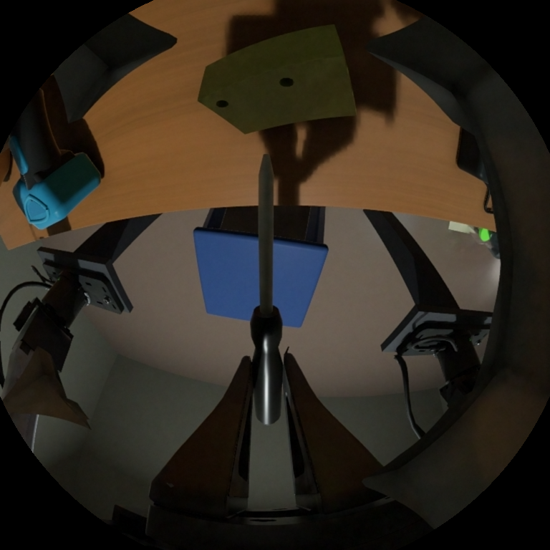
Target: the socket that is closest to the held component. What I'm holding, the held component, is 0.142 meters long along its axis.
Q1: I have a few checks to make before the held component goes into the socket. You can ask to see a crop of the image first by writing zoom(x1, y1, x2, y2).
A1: zoom(160, 60, 400, 300)
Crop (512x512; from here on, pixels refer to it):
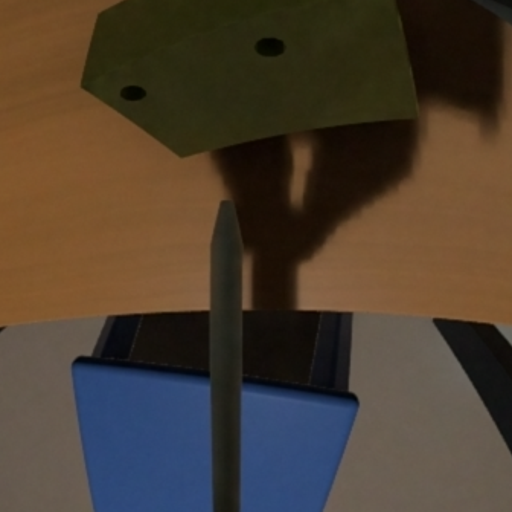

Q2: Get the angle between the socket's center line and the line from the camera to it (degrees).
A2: 44 degrees

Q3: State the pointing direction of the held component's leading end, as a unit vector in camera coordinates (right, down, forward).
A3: [0.01, -0.92, -0.39]

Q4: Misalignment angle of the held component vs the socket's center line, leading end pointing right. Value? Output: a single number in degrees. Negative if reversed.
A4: 0

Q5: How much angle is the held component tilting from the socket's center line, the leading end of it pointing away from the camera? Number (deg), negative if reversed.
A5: -15

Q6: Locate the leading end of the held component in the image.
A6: (226, 201)

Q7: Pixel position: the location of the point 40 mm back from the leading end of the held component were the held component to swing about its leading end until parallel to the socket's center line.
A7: (223, 471)

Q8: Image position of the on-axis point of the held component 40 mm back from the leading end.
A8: (226, 452)

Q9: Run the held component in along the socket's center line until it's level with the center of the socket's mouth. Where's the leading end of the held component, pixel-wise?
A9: (231, 47)

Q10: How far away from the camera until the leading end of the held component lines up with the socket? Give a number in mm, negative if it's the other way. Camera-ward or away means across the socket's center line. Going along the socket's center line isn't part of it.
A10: -0.2

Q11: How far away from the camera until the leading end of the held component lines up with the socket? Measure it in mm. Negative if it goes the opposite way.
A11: -0.2

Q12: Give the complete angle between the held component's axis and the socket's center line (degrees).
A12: 15 degrees
